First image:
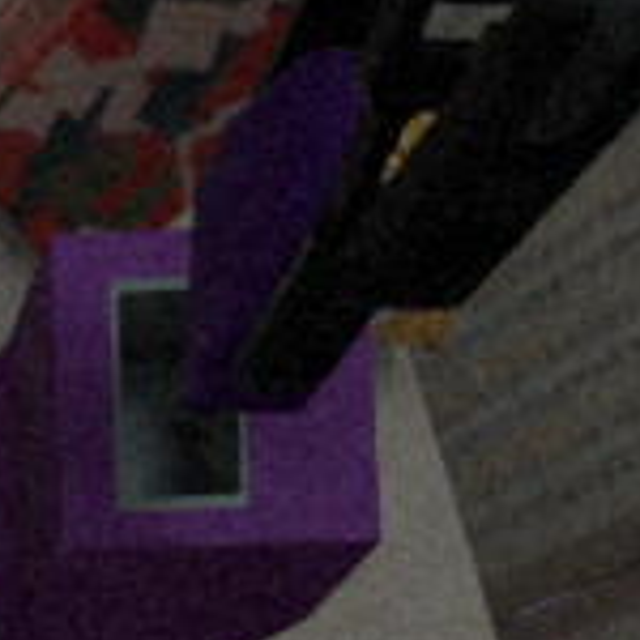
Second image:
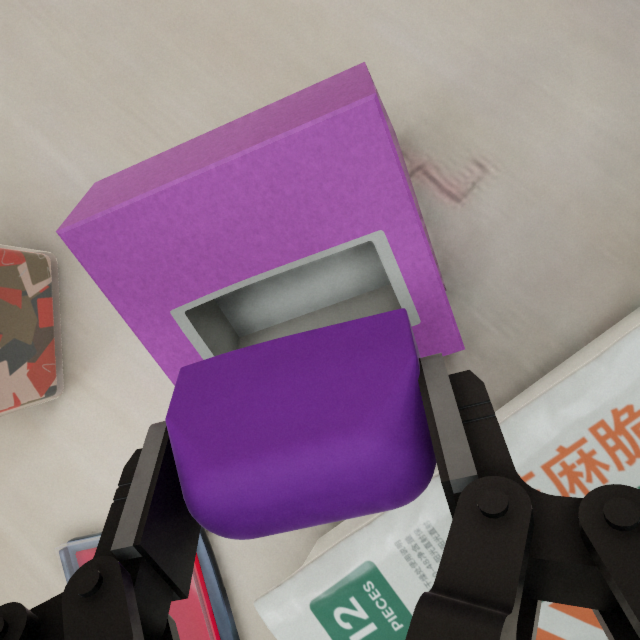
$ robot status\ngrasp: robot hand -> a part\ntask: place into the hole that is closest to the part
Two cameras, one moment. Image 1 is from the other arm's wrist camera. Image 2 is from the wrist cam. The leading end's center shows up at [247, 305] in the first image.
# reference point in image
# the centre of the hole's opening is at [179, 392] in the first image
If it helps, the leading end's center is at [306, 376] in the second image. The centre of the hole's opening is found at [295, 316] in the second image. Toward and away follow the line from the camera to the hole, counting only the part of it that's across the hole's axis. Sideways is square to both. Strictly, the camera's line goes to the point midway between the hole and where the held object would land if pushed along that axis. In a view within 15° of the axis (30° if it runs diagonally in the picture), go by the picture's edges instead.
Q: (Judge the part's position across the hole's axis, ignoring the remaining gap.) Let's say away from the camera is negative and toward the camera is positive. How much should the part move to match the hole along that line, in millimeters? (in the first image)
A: -3.3 mm
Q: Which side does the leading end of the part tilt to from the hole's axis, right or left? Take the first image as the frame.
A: right
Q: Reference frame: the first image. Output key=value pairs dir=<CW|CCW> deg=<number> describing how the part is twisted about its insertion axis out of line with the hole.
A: dir=CW deg=5
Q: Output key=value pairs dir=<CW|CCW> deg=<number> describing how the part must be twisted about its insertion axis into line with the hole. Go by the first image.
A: dir=CCW deg=5
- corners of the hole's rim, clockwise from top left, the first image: [117, 291], [233, 286], [242, 494], [124, 498]
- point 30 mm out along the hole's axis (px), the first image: [232, 300]
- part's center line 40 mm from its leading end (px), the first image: [334, 148]
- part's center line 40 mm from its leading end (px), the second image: [306, 501]
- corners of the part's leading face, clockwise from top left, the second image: [177, 362], [406, 303], [429, 388], [224, 436]
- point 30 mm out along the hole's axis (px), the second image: [293, 377]
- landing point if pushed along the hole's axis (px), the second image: [307, 306]
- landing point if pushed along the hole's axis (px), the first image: [186, 407]
